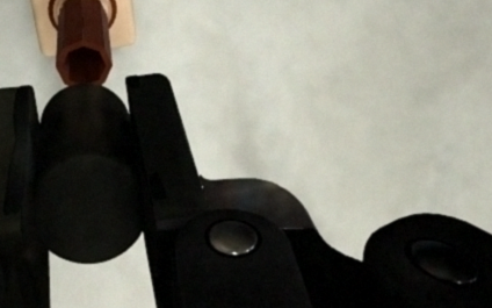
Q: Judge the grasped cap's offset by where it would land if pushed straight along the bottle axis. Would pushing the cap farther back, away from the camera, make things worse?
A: No
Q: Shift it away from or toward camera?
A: Away
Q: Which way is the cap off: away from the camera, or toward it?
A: toward
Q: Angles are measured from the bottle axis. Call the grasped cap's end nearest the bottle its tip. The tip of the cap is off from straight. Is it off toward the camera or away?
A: away
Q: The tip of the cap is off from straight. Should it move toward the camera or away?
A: toward
